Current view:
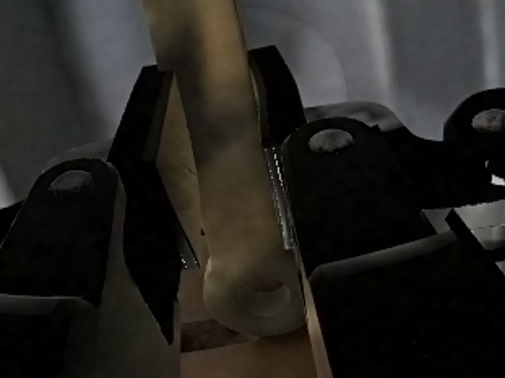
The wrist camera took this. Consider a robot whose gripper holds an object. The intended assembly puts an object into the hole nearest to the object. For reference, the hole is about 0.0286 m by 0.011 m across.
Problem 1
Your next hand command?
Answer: Swing the object's rear end 3.0° left and 7.9° closer to the camera, pivoting on its leading end. Turn it 6.4° counterclockwise, as seen from its rear end. Shift the object 0.0142 m left and 0.0056 m farther from the camera. Then slide it straight in.
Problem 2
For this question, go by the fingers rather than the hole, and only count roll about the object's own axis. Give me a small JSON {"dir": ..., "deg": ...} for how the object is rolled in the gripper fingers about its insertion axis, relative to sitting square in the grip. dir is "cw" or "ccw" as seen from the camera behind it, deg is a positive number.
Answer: {"dir": "cw", "deg": 4.5}
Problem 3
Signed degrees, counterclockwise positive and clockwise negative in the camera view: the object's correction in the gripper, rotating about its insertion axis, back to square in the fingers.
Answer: 4.5°
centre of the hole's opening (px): (218, 332)
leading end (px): (275, 324)
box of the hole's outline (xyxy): [165, 307, 275, 354]
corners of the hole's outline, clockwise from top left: (166, 325), (269, 307), (275, 336), (165, 354)
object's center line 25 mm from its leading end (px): (254, 252)
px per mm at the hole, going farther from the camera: 2.7
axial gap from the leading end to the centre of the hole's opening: 0.0021 m
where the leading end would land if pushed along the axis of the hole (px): (276, 328)
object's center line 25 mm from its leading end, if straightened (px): (253, 262)
